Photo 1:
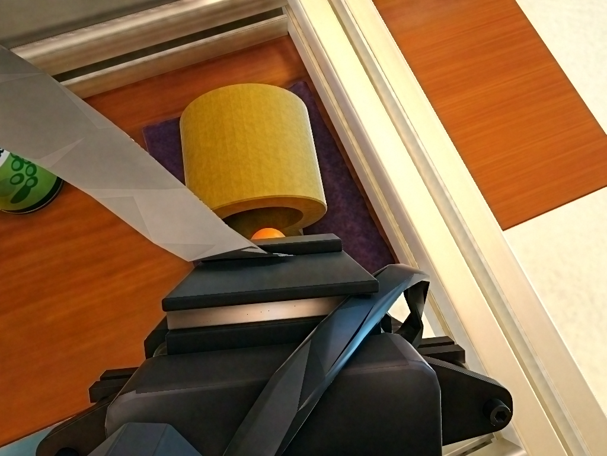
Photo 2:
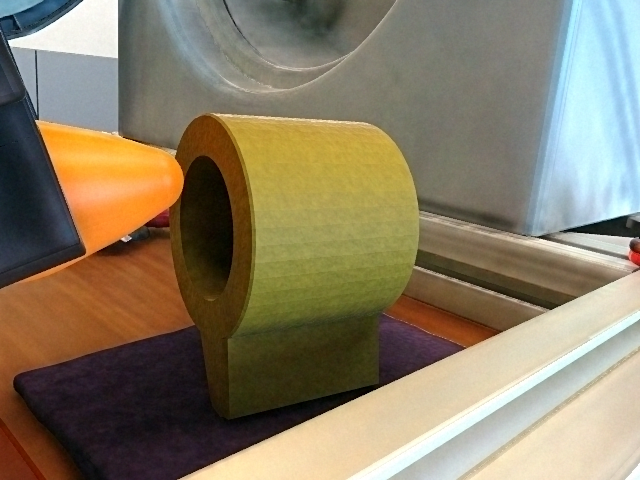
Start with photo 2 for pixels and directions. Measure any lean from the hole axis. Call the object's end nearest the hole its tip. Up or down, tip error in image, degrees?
Up 9°
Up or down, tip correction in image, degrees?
Down 9°
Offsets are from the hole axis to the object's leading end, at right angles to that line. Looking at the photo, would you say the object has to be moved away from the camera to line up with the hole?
Yes
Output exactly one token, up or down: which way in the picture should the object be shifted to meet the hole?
down
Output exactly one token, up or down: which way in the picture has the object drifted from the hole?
up
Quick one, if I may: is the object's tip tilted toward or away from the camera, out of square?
Toward
